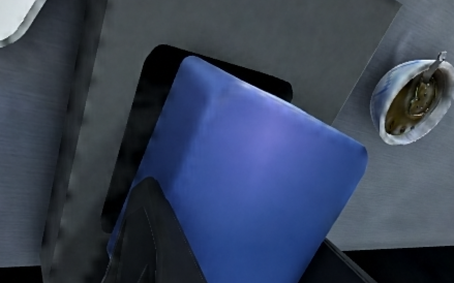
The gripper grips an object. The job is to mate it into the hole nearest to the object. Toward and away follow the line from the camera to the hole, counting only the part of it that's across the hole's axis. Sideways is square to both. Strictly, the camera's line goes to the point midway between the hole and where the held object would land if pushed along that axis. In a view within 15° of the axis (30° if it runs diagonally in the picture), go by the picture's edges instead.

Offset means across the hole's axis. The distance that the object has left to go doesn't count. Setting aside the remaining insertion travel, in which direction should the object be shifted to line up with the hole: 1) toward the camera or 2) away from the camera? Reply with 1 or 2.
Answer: 1
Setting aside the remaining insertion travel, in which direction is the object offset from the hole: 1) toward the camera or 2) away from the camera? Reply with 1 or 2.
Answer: 2
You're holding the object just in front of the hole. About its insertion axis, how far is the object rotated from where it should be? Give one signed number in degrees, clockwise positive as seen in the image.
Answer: +9°
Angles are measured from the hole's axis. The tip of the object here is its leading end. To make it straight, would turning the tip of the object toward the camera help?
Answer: Yes
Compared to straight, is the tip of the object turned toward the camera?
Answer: No
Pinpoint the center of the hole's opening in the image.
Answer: (195,160)
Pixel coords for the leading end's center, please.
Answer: (210,182)
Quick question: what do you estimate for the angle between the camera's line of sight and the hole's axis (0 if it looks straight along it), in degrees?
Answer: 40°
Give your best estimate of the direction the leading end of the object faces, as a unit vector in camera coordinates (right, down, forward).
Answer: [-0.39, -0.47, 0.79]
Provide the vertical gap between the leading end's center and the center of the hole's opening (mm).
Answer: 11 mm
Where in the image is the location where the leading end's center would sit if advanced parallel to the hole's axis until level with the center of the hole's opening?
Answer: (199,165)
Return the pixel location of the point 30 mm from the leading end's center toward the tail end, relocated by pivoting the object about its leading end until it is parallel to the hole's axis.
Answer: (246,236)
